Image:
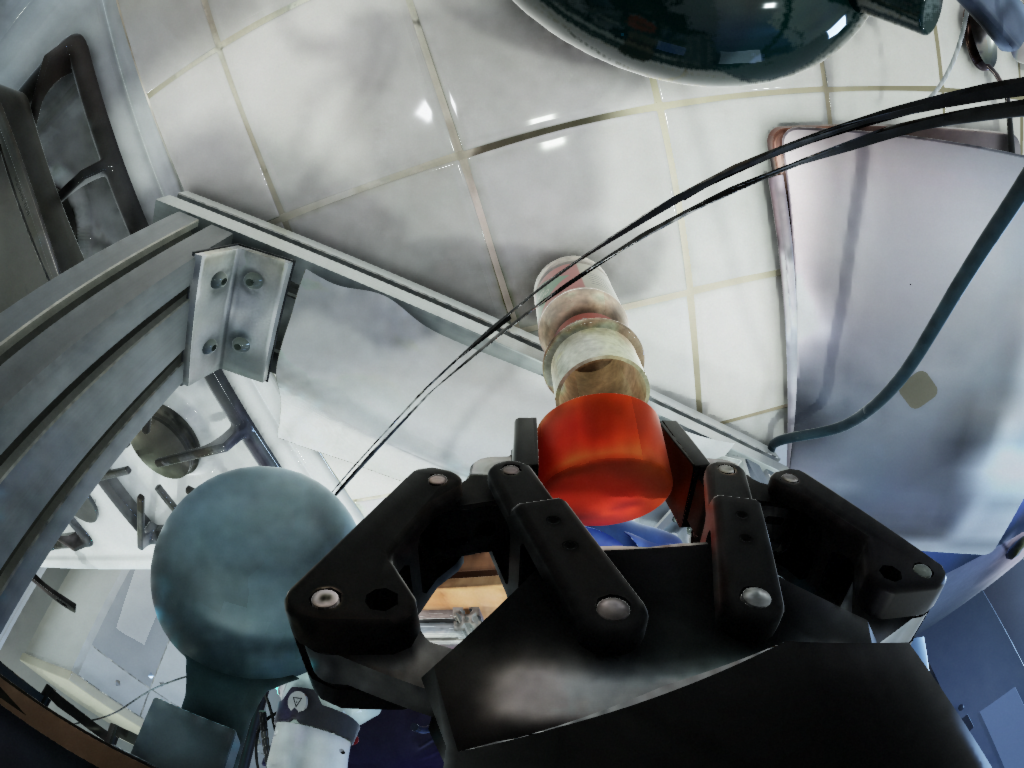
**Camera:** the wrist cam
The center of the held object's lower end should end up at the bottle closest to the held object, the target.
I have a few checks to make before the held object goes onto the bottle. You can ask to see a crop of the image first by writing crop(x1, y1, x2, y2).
crop(480, 270, 720, 510)
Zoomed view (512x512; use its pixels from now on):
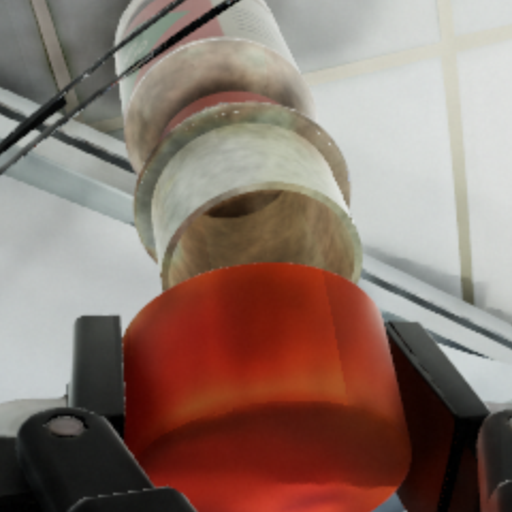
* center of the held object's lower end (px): (252, 350)
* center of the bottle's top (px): (263, 271)
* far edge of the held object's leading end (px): (273, 419)
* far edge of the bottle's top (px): (282, 348)
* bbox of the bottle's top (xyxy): [160, 181, 362, 352]
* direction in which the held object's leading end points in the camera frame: [0.01, -0.73, 0.68]
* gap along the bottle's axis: 27.2 mm
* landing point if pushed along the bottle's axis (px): (229, 255)

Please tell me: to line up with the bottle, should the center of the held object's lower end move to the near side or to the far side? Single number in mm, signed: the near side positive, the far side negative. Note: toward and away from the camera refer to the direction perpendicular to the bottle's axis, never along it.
-5.4

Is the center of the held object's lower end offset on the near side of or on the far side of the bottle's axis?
near side

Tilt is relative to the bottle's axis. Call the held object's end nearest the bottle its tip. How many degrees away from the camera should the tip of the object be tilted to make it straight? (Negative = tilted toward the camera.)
13.1°
